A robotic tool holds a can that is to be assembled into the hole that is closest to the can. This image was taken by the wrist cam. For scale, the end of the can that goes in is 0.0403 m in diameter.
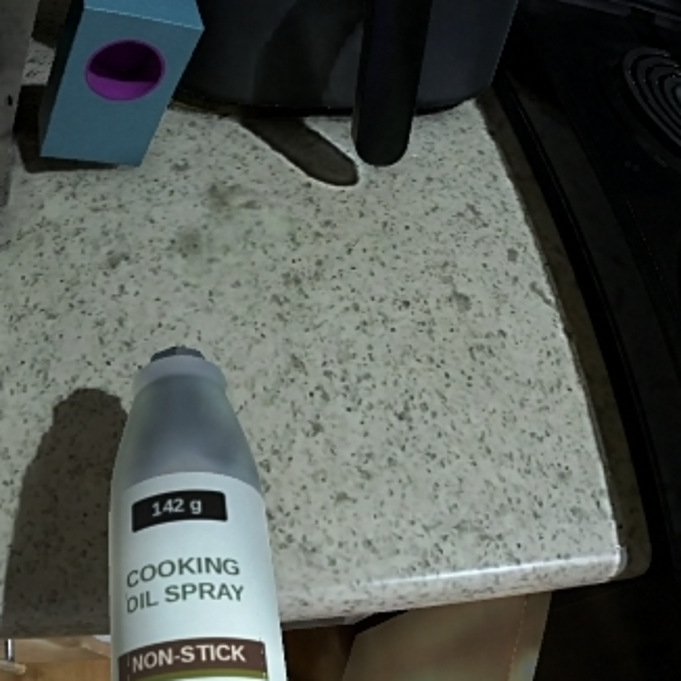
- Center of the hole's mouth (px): [125, 71]
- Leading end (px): [177, 367]
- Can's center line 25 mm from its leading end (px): [181, 417]
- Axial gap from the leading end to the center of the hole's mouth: 195 mm
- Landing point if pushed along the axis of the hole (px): [128, 67]
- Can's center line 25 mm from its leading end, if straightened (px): [187, 425]
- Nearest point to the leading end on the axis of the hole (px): [172, 371]
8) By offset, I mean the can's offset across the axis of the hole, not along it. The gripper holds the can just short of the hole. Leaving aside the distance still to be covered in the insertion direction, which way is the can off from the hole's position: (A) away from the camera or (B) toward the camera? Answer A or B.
B
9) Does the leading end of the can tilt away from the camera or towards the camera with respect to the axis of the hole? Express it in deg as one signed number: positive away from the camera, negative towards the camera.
15
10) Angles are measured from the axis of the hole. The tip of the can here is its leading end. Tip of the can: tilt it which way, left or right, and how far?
4° to the left
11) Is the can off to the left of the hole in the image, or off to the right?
It's off to the right.
